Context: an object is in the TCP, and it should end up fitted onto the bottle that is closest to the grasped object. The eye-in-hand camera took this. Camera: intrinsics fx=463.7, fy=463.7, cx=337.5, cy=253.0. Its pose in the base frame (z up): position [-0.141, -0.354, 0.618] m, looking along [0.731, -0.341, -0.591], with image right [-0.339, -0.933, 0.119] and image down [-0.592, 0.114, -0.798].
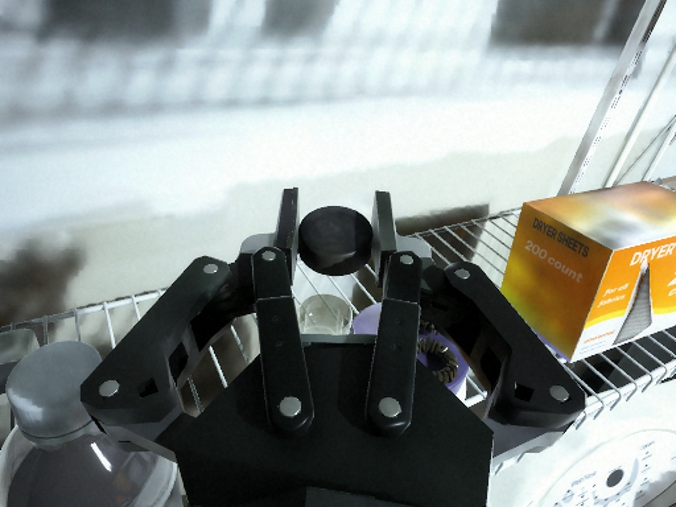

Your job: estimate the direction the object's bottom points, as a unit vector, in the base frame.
[0.13, -0.13, -0.98]
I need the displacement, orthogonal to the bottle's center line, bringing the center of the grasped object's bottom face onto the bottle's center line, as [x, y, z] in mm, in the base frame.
[-1.8, 0.8, 0.0]
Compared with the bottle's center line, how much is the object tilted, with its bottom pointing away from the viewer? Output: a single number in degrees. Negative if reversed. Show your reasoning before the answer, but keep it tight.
If it were straight, the object would be seen about 54° from end-on
It's seen about 44° from end-on
Its tail end leans 54 - 44 = 10° toward the viewer, so its bottom points away from the viewer
Final answer: 10
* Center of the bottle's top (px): (326, 310)
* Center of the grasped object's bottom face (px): (334, 249)
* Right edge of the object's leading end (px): (371, 252)
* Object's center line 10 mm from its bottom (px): (335, 231)
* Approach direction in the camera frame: [-0.12, 0.80, 0.59]
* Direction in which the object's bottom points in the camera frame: [-0.04, 0.69, 0.72]
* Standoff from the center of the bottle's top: 33.2 mm
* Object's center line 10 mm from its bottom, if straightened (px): (337, 229)
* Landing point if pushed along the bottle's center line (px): (326, 307)
